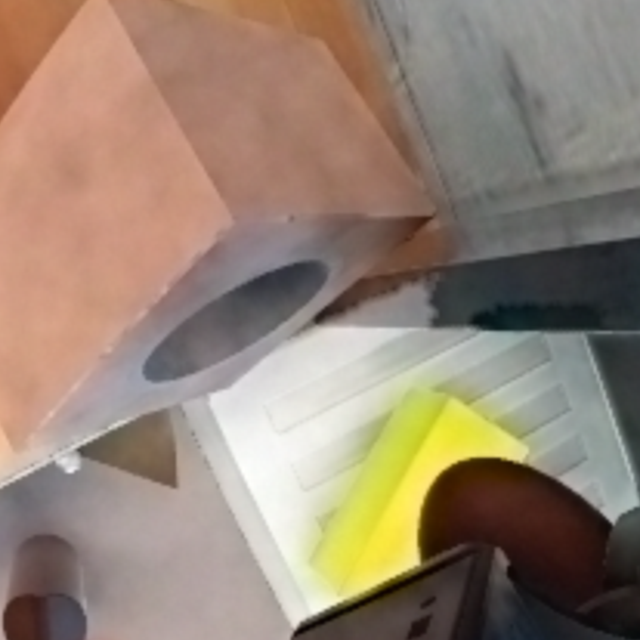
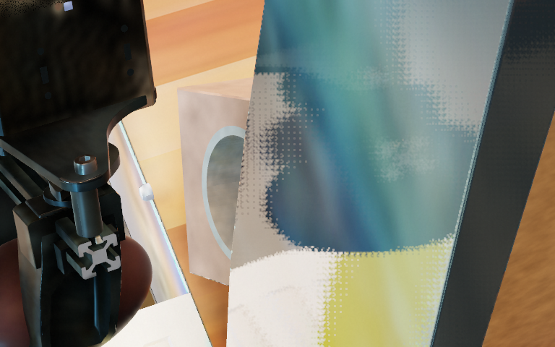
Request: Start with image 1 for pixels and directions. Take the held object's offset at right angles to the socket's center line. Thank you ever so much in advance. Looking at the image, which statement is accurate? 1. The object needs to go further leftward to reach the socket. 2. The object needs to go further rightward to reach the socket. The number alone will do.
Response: 1

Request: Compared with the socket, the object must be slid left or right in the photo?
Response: Left

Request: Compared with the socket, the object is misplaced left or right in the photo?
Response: Right

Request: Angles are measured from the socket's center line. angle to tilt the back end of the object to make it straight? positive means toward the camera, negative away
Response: +10°

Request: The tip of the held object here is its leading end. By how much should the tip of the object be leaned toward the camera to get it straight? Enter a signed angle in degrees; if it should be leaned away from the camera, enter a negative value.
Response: -10°

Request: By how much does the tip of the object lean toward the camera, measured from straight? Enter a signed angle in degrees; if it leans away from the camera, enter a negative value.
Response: 10°

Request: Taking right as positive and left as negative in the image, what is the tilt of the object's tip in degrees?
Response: -4°

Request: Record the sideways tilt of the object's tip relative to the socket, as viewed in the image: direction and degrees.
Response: Left, 4°
